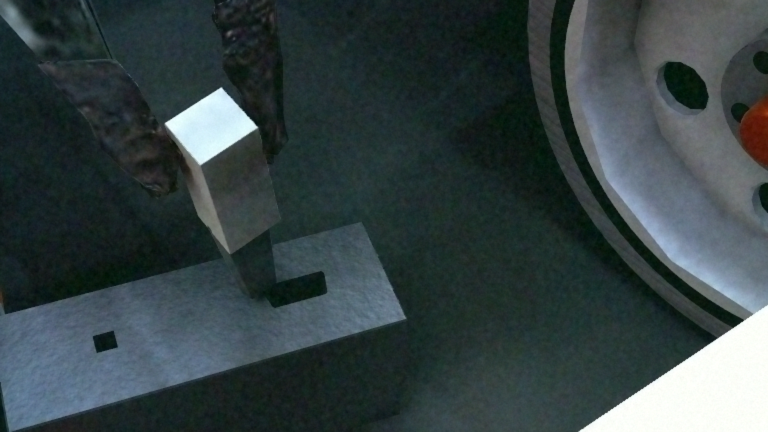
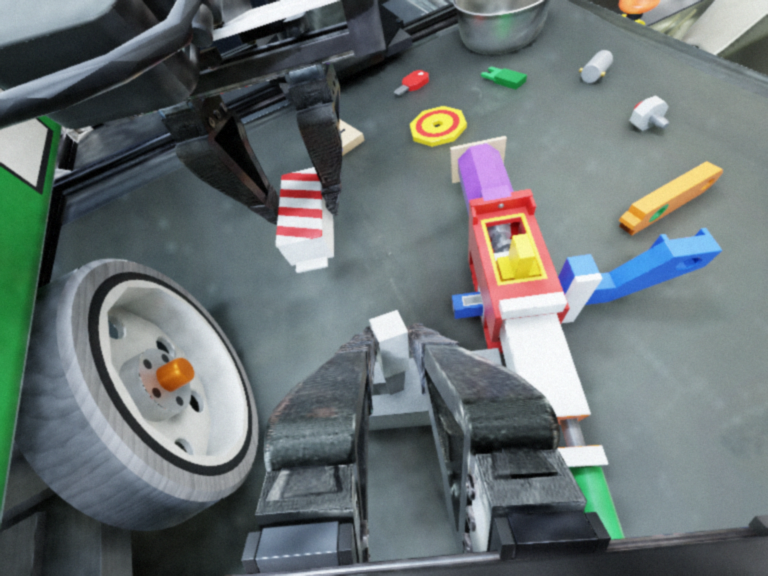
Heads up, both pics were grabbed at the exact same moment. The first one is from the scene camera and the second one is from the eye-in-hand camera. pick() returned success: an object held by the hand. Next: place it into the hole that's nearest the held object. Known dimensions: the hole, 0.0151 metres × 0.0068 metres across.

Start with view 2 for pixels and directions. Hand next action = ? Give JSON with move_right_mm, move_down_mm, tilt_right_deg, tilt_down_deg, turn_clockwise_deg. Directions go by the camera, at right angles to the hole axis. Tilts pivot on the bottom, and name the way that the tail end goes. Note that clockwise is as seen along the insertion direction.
{"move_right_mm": -8.0, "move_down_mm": -1.6, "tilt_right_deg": -7, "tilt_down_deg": 8, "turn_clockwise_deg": 18}
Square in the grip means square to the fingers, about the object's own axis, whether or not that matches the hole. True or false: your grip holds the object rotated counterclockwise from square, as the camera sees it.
True
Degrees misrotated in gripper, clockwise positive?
-16.4°
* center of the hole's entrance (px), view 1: (296, 289)
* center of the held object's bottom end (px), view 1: (260, 286)
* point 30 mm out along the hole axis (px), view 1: (292, 206)
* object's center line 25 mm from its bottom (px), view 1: (244, 234)
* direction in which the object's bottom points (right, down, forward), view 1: [0.04, 0.50, 0.87]
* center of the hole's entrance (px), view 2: (382, 388)
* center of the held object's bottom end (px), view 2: (396, 389)
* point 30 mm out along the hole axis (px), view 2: (370, 373)
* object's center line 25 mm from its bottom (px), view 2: (393, 369)
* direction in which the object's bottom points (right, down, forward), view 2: [0.08, 0.64, 0.77]
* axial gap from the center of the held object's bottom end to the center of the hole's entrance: 2.1 mm
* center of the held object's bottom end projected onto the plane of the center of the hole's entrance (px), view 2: (396, 390)
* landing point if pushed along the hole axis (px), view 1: (261, 292)
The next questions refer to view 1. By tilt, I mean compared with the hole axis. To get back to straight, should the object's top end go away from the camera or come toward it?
Away
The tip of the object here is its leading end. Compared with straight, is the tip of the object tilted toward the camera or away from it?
The tip is tilted 9.7° away from the camera.
